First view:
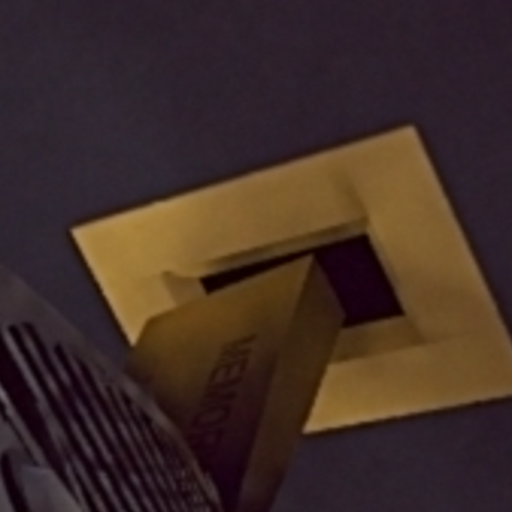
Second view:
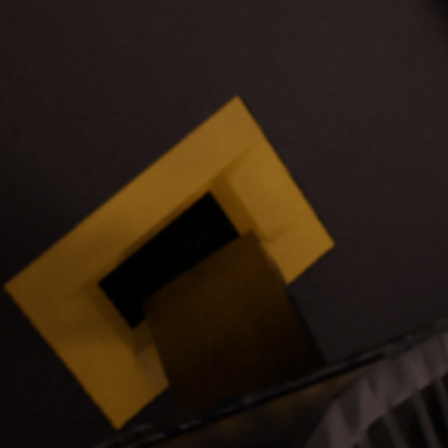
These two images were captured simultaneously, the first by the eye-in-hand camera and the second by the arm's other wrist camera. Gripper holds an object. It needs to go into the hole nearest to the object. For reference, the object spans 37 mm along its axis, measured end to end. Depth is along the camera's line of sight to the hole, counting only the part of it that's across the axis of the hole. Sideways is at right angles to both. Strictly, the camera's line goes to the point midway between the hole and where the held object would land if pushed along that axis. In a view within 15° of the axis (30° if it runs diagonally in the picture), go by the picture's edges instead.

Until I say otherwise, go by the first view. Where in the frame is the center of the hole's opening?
(289, 307)
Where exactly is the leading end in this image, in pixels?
(244, 316)
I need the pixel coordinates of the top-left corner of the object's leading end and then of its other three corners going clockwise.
(146, 318), (313, 252), (345, 314), (180, 376)
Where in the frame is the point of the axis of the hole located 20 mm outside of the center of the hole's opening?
(136, 487)
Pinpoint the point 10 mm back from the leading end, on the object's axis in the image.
(211, 396)
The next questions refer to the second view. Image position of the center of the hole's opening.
(177, 264)
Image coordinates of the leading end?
(209, 283)
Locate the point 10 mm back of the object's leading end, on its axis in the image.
(231, 337)
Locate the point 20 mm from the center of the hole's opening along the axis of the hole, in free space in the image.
(281, 340)
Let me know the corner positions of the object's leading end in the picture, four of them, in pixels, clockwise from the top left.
(140, 301), (251, 228), (278, 265), (168, 337)
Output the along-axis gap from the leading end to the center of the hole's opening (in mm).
3.4
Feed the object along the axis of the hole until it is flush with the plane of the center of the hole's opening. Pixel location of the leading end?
(193, 271)
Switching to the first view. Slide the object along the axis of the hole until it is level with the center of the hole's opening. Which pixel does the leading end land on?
(268, 289)
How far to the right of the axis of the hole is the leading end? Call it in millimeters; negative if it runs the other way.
-1.7
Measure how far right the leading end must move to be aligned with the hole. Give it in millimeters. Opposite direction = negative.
1.7
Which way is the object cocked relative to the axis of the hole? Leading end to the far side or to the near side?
Far side
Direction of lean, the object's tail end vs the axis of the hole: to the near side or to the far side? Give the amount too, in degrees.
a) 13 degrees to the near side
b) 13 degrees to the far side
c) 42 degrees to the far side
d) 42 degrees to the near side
a
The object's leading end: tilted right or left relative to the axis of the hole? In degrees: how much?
9 degrees left
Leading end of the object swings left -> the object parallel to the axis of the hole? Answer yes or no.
No
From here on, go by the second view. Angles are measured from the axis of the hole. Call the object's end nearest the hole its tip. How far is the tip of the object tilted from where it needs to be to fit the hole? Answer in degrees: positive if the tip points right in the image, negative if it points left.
+14°
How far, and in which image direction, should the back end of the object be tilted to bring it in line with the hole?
14° to the right
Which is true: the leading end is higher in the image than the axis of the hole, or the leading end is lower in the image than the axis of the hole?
Lower
